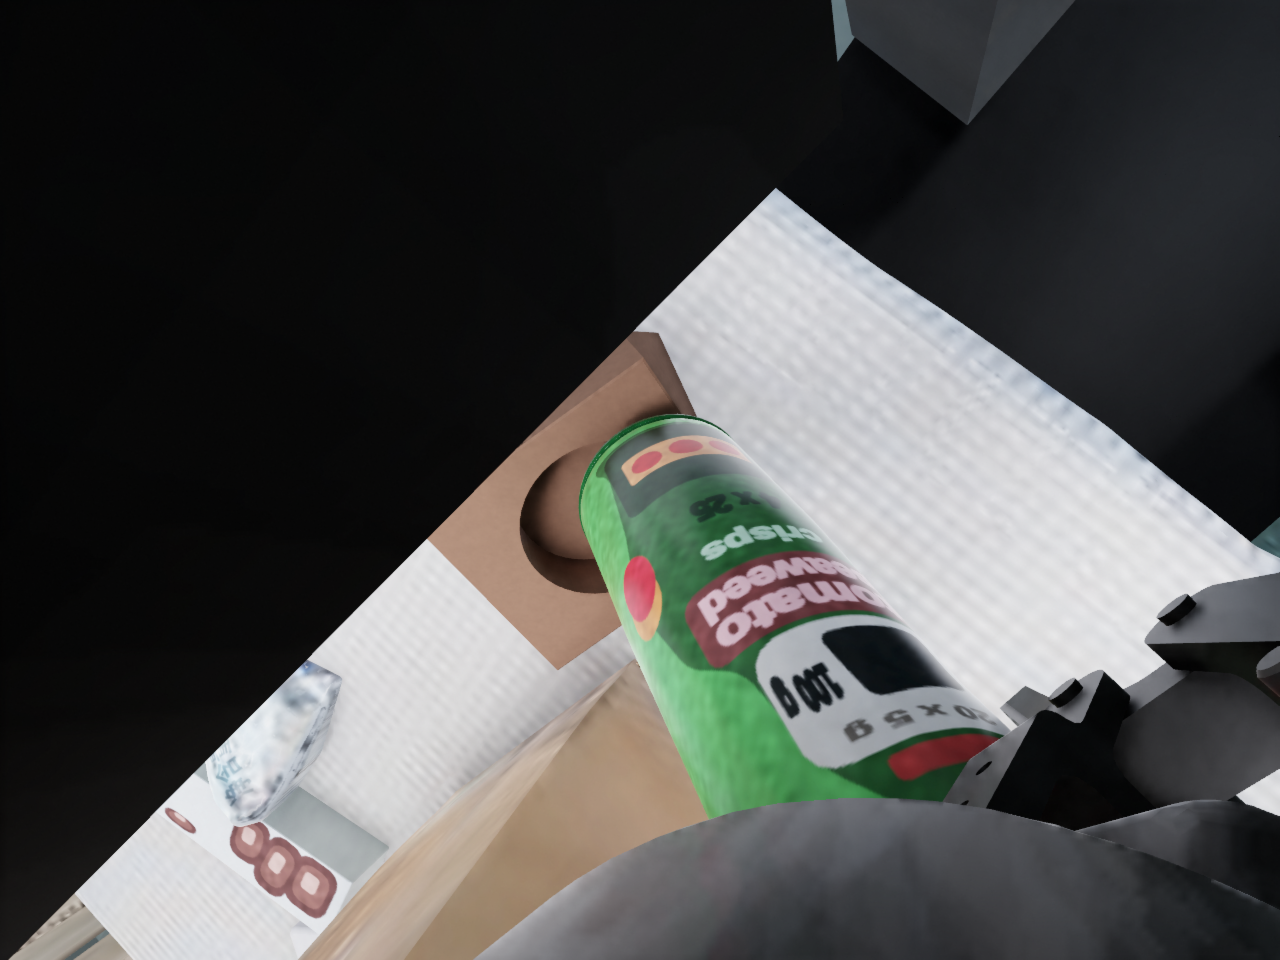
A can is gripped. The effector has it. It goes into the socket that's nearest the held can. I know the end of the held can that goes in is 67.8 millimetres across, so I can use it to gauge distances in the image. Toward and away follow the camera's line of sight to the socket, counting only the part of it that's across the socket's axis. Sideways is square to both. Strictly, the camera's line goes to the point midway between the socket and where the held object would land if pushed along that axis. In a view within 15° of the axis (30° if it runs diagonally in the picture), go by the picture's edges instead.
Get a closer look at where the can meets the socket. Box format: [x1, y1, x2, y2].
[280, 210, 960, 890]
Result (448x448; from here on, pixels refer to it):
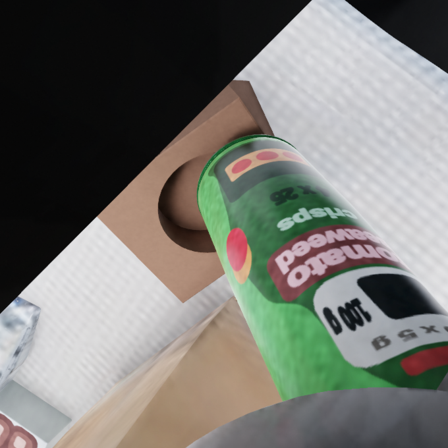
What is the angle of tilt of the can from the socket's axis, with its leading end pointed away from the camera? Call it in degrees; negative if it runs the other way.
0
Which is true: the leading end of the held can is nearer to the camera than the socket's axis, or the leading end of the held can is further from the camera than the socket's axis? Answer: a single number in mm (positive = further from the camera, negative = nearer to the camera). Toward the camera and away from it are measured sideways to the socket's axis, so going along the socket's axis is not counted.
-6.2
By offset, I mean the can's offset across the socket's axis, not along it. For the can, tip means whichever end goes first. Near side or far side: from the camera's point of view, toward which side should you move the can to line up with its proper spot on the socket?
Far side
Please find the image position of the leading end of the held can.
[252, 187]
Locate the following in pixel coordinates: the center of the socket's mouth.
[214, 204]
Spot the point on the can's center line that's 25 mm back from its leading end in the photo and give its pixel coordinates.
[265, 207]
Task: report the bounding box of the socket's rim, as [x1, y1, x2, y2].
[157, 152, 269, 252]
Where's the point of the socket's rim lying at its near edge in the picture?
[189, 158]
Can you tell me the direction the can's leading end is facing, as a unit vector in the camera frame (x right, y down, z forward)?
[-0.25, -0.41, 0.88]
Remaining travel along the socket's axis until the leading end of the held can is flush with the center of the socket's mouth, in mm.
13.4 mm
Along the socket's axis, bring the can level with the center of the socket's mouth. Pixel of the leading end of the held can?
[246, 177]
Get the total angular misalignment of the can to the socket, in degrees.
1
